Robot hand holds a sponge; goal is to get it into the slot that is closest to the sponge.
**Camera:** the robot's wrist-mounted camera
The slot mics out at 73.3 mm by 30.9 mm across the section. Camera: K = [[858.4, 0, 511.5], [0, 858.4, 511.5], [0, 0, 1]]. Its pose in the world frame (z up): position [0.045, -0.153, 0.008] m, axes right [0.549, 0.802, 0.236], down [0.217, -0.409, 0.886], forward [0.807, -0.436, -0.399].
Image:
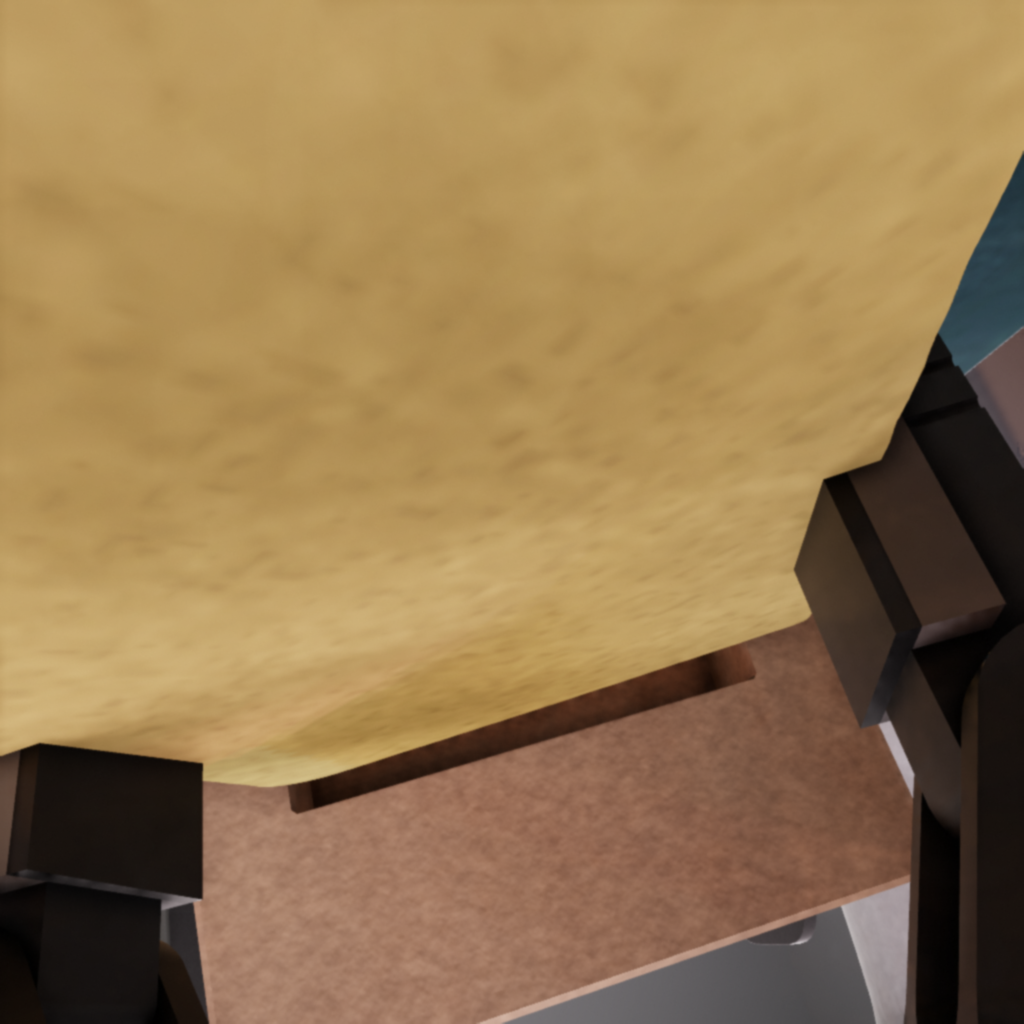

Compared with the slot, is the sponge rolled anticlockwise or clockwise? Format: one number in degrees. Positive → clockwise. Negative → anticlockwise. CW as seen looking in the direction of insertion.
1
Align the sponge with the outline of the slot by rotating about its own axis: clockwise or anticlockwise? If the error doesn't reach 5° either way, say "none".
none
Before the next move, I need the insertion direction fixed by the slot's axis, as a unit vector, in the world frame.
[0.80, -0.60, 0.00]
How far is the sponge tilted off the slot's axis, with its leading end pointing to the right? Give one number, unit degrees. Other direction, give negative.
13
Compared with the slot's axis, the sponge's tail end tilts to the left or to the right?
Left
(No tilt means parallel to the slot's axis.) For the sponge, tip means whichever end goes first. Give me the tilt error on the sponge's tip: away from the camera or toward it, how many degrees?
Away from the camera, 6°
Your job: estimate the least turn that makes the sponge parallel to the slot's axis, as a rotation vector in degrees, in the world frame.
[-1, -1, -15]
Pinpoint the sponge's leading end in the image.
(517, 599)
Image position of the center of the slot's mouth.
(510, 644)
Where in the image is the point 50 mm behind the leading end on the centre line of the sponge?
(392, 445)
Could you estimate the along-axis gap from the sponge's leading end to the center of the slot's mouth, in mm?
21 mm
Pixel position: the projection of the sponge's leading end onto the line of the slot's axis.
(516, 600)
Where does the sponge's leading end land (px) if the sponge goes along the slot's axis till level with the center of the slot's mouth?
(511, 643)
